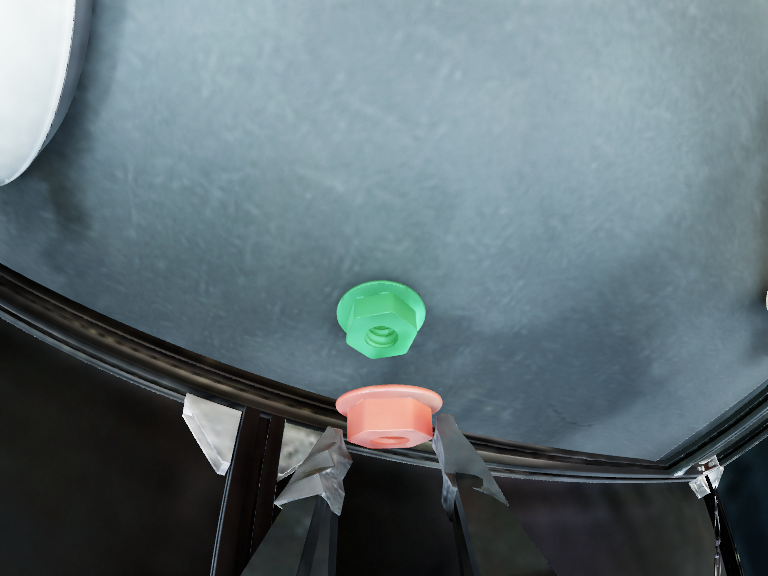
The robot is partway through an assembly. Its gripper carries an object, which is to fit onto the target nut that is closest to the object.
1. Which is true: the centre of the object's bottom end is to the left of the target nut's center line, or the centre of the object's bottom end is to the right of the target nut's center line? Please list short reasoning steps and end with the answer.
Leading end at [389, 403], target nut at [381, 338]
Gap along the axis ≈ 26.5 mm
Pushed straight on, it lands at [387, 341]
Its miss has a component of 6.5 px right
Scale that way ≈ 2.73 px/mm
Offset = 6.5 / 2.73 = 2.4 mm
Answer: right
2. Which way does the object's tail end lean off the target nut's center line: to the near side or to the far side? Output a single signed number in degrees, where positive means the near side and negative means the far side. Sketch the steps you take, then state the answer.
If it were straight, the object would be seen about 58° from end-on
It's seen about 71° from end-on
Its tail end leans 71 - 58 = 13° to the far side, so its leading end points to the near side
Answer: -13
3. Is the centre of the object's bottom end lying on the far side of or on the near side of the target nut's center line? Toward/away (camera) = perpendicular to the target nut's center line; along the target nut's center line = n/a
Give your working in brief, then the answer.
Leading end at [389, 403], target nut at [381, 338]
Gap along the axis ≈ 26.5 mm
Pushed straight on, it lands at [387, 341]
Its miss has a component of 3.7 px to the far side
Scale that way ≈ 1.79 px/mm
Offset = 3.7 / 1.79 = 2.1 mm
Answer: far side
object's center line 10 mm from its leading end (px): [389, 432]
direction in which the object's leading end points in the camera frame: [-0.02, -0.80, 0.59]
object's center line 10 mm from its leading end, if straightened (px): [389, 430]
